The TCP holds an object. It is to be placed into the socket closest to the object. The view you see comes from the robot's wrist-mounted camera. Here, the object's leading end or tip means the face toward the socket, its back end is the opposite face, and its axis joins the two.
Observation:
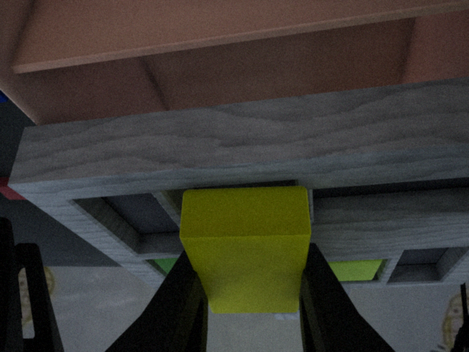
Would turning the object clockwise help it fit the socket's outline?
No.

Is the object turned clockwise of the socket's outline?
Yes.

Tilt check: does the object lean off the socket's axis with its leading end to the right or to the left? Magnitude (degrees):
0°

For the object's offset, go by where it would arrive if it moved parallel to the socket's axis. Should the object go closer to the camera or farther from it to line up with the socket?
Farther

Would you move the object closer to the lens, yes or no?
No

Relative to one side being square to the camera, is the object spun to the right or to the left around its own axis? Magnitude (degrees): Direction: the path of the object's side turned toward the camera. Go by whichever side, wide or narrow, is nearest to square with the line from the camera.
2° left

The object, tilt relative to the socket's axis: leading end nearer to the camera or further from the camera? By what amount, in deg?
5° further

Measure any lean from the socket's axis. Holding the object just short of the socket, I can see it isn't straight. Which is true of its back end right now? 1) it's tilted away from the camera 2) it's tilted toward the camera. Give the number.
2

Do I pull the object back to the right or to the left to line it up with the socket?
left

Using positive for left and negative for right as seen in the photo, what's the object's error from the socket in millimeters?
-0.7 mm
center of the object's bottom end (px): (250, 239)
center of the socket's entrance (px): (247, 232)
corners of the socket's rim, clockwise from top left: (161, 191), (296, 179), (305, 260), (216, 265)
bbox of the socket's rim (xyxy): [161, 179, 305, 265]
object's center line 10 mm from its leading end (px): (250, 273)
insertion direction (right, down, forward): [0.00, -0.88, 0.48]
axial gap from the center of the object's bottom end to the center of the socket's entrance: 3.3 mm
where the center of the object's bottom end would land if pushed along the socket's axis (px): (249, 228)
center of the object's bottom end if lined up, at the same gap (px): (247, 243)
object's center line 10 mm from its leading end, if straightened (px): (250, 274)
